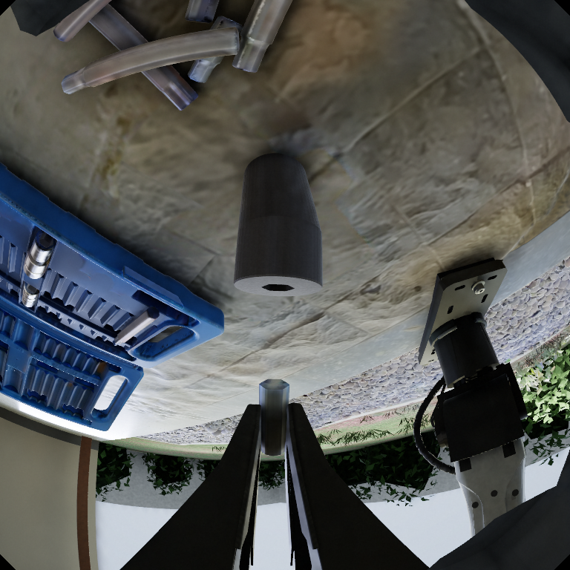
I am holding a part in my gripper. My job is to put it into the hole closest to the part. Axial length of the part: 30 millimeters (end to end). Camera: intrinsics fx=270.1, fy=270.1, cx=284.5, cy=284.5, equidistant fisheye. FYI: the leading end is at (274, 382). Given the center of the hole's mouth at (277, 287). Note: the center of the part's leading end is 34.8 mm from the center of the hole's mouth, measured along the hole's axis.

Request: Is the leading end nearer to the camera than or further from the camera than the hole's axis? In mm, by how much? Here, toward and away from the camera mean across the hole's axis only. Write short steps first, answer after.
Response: Leading end at (274, 382), hole at (277, 287)
Gap along the axis ≈ 34.8 mm
Pushed straight in, it lands at (277, 289)
Its miss has a component of 1.2 px further from the camera
Scale that way ≈ 0.59 px/mm
Offset = 1.2 / 0.59 = 2.0 mm
Answer: further, 2.0 mm
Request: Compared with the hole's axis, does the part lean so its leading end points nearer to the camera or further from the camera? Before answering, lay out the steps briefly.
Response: If it were straight, the part would be seen about 97° from end-on
It's seen about 111° from end-on
Its rear end leans 111 - 97 = 14° further from the camera, so its leading end points nearer to the camera
Answer: nearer
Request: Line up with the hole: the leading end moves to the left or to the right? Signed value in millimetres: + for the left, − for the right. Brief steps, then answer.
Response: Leading end at (274, 382), hole at (277, 287)
Gap along the axis ≈ 34.8 mm
Pushed straight in, it lands at (277, 289)
Its miss has a component of 0.4 px to the left
Scale that way ≈ 2.69 px/mm
Offset = 0.4 / 2.69 = 0.1 mm
Answer: -0.1
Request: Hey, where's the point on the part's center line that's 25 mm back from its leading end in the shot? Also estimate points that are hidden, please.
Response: (273, 440)
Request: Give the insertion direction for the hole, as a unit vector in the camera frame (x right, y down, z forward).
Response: [0.03, -0.97, 0.23]
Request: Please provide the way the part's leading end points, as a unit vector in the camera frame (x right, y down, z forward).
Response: [0.03, -1.00, 0.00]
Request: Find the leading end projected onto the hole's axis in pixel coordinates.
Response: (274, 383)
